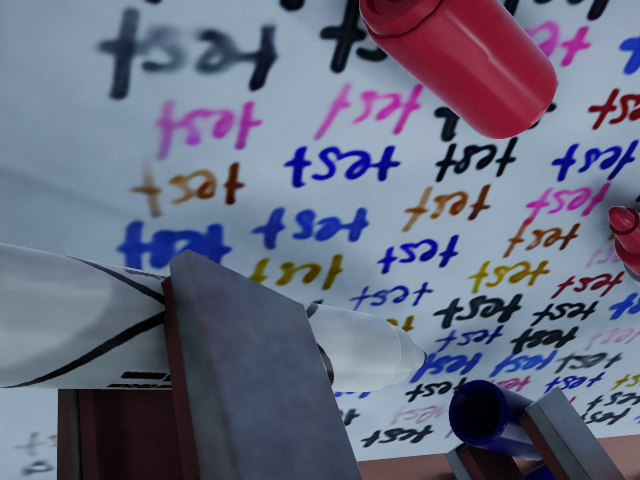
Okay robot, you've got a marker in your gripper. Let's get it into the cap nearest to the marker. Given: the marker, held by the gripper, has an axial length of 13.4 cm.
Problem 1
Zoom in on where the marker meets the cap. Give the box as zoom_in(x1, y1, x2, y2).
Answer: zoom_in(320, 270, 530, 480)
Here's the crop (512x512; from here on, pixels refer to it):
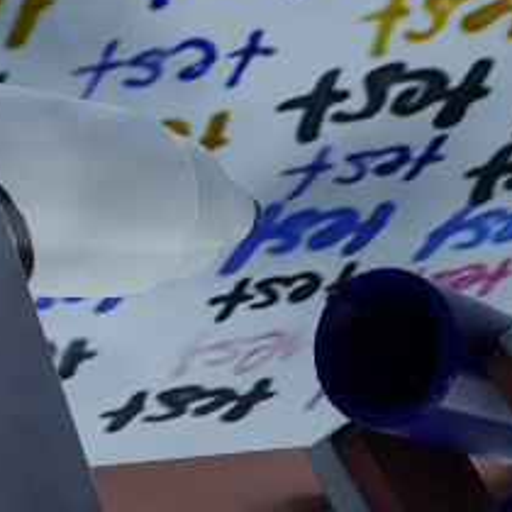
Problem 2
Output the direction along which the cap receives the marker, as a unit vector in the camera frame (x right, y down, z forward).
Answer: [0.64, 0.33, 0.69]
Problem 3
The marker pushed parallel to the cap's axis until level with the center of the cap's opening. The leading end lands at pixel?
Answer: [368, 261]
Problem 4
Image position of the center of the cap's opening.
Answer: [380, 345]
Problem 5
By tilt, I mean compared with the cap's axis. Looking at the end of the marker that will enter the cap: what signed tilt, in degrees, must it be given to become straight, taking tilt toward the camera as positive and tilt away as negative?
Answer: 10°
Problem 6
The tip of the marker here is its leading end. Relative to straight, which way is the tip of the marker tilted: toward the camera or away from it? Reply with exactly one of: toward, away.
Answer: away
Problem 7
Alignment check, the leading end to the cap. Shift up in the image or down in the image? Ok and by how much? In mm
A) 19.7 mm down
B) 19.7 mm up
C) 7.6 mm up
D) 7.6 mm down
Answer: D
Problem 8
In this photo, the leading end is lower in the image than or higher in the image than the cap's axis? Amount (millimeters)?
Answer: higher, 7.6 mm
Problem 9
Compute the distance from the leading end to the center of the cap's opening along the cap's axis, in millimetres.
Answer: 21.4 mm
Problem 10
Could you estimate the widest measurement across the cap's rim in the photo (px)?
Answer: 135 px
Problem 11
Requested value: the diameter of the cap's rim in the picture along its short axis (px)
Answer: 117 px
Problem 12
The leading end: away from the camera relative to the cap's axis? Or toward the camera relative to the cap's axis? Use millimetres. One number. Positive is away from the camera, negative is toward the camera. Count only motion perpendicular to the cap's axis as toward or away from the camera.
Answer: 4.5
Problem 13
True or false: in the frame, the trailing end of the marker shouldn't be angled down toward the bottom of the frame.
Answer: True
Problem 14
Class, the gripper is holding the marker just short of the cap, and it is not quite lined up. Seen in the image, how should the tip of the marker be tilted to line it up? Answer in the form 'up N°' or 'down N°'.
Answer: down 7°
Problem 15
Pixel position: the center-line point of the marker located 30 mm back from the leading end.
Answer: [98, 199]
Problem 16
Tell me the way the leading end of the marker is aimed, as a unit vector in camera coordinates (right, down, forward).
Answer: [0.55, 0.17, 0.82]
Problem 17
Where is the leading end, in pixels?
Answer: [256, 215]
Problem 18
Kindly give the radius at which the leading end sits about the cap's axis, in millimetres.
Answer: 8.8 mm
